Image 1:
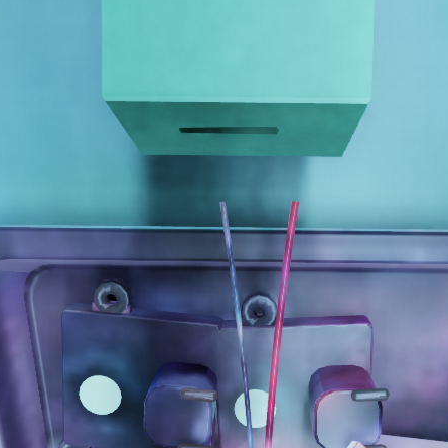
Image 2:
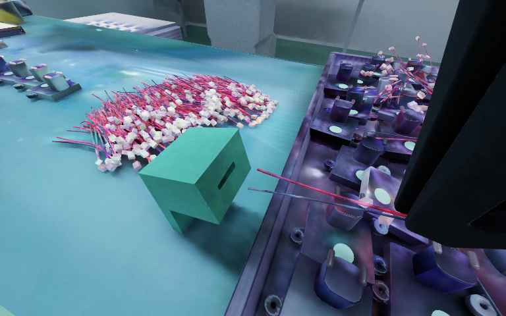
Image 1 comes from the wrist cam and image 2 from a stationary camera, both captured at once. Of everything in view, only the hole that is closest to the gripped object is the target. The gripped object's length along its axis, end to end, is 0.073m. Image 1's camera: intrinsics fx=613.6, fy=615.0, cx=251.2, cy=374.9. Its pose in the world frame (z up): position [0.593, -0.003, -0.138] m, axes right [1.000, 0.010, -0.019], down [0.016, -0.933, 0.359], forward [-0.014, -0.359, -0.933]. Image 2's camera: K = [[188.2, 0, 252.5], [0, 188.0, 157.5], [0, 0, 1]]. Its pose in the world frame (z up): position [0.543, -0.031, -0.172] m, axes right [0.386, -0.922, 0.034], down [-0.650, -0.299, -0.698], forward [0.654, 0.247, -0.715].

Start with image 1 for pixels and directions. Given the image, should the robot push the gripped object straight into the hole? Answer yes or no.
No. Tilt the gripped object's tail end 10° nearer to the camera, pivoting on its leading end. Shift the gripped object 5 mm to the left and 5 mm nearer to the camera. Then slide it straight in.
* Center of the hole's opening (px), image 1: (228, 130)
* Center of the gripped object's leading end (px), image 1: (259, 200)
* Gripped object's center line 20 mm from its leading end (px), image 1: (258, 326)
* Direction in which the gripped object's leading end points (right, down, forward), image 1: [0.00, -0.97, -0.25]
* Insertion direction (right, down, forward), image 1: [0.01, -1.00, -0.08]
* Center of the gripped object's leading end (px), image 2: (252, 178)
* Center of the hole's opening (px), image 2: (226, 175)
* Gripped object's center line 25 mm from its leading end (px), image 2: (310, 193)
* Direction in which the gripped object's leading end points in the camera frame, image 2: [-0.92, -0.21, 0.32]
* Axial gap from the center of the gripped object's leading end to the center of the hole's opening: 9 mm
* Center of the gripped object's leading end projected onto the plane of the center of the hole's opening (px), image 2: (235, 175)
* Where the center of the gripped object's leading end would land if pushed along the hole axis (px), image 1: (260, 141)
